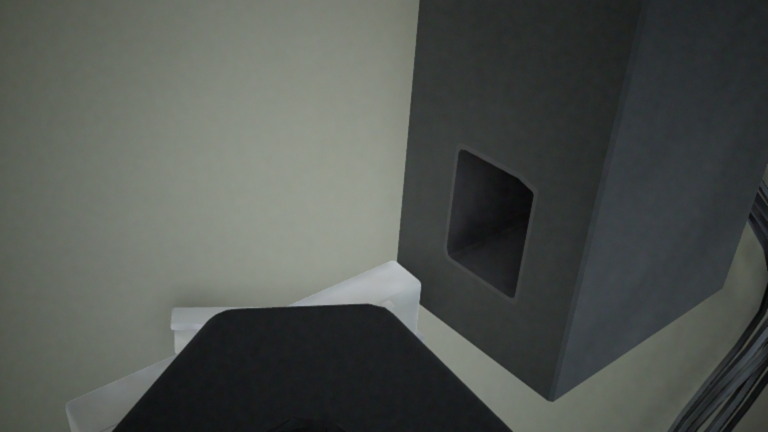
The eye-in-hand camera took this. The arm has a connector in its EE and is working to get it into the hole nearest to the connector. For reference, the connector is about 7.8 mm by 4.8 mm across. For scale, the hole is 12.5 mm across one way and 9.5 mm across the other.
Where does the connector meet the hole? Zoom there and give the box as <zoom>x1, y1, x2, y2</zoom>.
<zoom>290, 12, 710, 432</zoom>
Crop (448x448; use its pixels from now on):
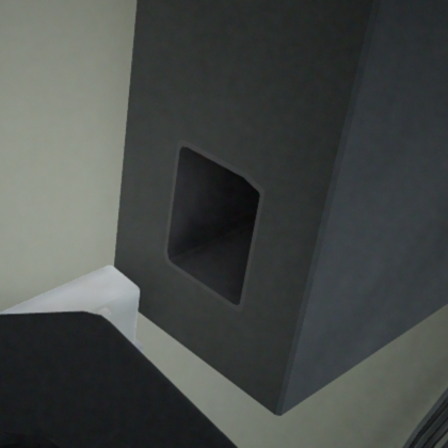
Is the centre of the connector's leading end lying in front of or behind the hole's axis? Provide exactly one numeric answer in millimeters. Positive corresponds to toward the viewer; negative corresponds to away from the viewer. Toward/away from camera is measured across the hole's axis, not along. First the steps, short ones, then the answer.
Leading end at (129,309), hole at (209,225)
Gap along the axis ≈ 9.1 mm
Pushed straight in, it lands at (201,274)
Its miss has a component of 28.1 px away from the viewer
Scale that way ≈ 7.14 px/mm
Offset = 28.1 / 7.14 = 3.9 mm
Final answer: -3.9
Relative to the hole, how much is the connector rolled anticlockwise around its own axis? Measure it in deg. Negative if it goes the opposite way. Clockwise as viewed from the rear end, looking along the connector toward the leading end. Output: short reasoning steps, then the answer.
Across its leading end, its midline runs from (112,294) to (147,324)
Matched to the hole, that would run from (112,295) to (147,323)
So it's rolled about 2° clockwise
Final answer: -2
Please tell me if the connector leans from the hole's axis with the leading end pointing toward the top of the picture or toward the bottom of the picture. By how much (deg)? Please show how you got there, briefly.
Leading end at (129,309)
10 mm back along its center line: (34,355)
If it were straight, that would be at (37,353)
The difference has a component of 0.4 px toward the bottom of the picture
At about 12.47 px/mm, that's 0.4 / 12.47 = 0.0 mm
Its rear end leans asin(0.0 / 10) = 0° that way
Final answer: 0°
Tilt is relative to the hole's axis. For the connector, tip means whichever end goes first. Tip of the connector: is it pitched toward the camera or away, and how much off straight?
Toward, 3°
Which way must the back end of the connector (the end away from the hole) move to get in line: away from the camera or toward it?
Toward it
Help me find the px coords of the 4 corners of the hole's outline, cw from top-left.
(180,143), (261,187), (239,307), (166,258)
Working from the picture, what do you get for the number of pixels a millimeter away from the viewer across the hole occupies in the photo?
7.4
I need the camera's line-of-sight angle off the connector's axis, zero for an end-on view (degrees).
59
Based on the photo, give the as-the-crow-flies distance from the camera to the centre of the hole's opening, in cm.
7.5 cm
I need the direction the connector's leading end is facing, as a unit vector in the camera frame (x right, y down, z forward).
[0.79, -0.31, 0.53]
